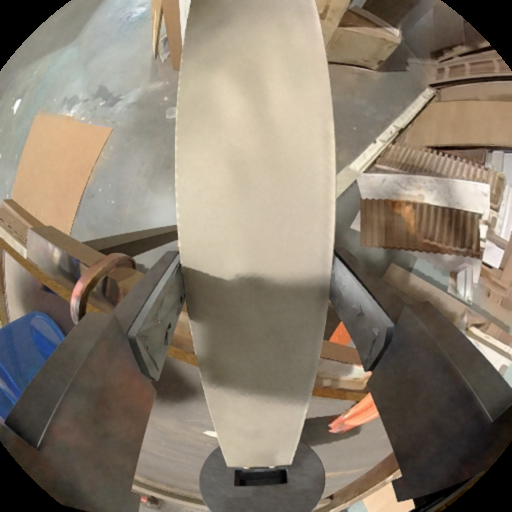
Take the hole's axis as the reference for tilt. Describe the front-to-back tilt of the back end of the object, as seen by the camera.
Leaning toward the camera
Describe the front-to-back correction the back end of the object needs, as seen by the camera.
Leaning away from the camera
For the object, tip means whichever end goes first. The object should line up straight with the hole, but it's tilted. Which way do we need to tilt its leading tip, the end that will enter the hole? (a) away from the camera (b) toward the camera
b
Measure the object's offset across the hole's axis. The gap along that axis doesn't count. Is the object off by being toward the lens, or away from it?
Toward the lens, 5.4 mm.
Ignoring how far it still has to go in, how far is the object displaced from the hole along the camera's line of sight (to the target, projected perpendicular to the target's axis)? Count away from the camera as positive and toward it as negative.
-5.4 mm
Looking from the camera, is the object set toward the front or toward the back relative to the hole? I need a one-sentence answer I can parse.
It is set toward the front.
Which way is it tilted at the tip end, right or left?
left
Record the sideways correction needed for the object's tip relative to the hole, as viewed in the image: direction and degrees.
Right, 4°
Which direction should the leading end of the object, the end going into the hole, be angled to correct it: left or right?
right
